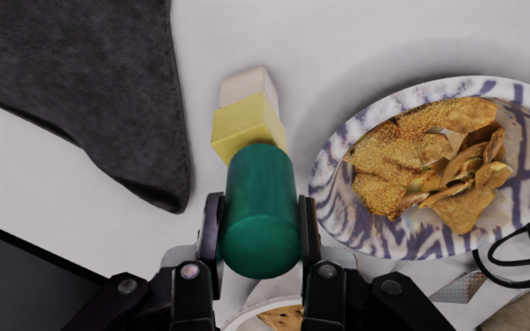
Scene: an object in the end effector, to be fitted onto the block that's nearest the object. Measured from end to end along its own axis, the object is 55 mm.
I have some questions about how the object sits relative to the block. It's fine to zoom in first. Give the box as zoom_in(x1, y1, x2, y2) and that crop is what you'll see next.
zoom_in(90, 11, 410, 331)
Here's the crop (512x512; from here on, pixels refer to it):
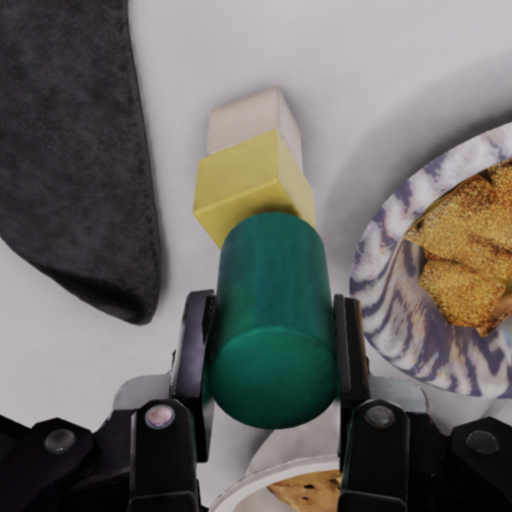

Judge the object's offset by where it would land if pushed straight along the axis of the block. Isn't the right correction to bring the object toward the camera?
No

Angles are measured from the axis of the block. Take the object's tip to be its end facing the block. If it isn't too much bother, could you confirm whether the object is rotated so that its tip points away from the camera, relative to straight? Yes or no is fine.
Yes

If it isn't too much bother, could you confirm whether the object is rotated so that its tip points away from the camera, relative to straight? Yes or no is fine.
Yes
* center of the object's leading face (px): (272, 257)
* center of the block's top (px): (256, 229)
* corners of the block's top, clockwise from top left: (191, 212), (278, 179), (318, 246), (236, 273)
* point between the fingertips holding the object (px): (275, 324)
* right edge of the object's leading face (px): (325, 259)
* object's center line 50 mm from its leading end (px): (271, 363)
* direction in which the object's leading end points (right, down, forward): [0.00, -0.49, 0.87]
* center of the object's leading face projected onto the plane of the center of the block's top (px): (273, 219)
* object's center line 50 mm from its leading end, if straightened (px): (269, 399)
